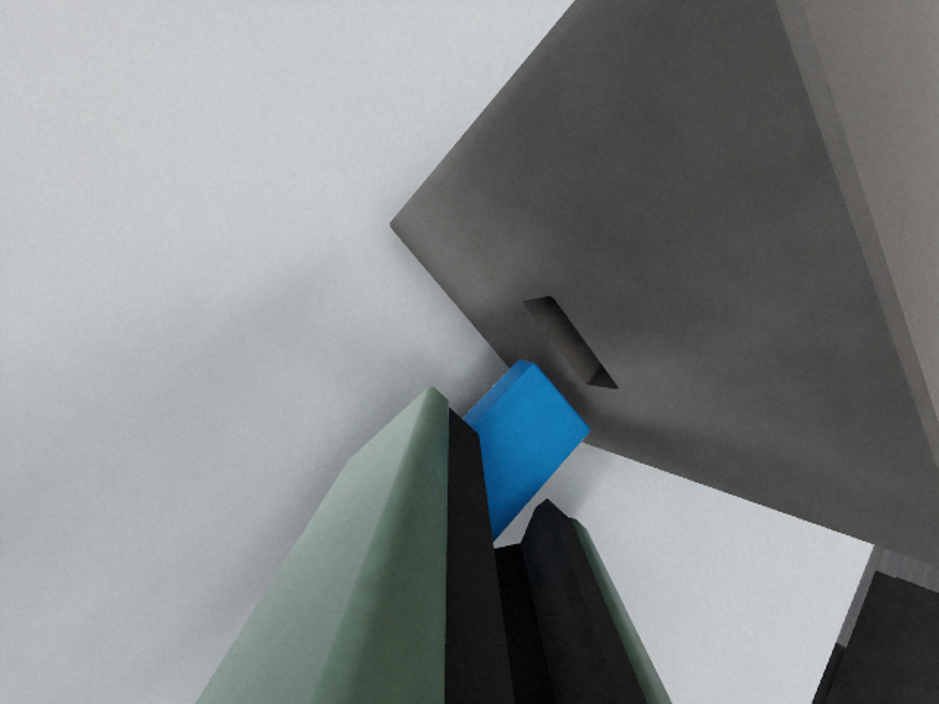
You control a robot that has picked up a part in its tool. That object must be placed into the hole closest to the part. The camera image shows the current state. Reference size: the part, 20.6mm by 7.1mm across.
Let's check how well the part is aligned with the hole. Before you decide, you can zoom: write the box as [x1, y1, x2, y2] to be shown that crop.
[430, 190, 750, 510]
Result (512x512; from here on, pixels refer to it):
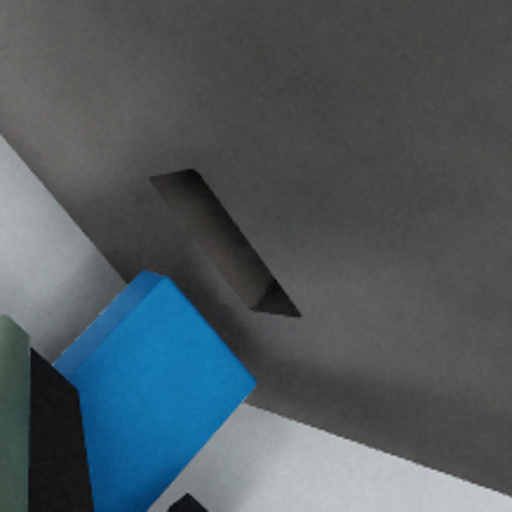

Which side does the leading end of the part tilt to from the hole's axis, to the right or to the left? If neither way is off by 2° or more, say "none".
right

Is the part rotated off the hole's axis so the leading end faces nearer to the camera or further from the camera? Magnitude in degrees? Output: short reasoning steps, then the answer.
If it were straight, the part would be seen about 69° from end-on
It's seen about 76° from end-on
Its back end leans 76 - 69 = 7° further from the camera, so its leading end points nearer to the camera
Final answer: nearer, 7°

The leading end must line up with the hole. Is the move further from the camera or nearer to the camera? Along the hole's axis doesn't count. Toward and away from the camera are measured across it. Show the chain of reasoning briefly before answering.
Leading end at (201, 325), hole at (225, 247)
Gap along the axis ≈ 3.5 mm
Pushed straight in, it lands at (216, 305)
Its miss has a component of 51.2 px further from the camera
Scale that way ≈ 3.49 px/mm
Offset = 51.2 / 3.49 = 14.7 mm
Final answer: nearer

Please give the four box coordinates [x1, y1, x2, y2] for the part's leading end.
[142, 267, 261, 383]

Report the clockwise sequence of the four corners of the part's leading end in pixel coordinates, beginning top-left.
(142, 267), (168, 274), (261, 383), (229, 368)
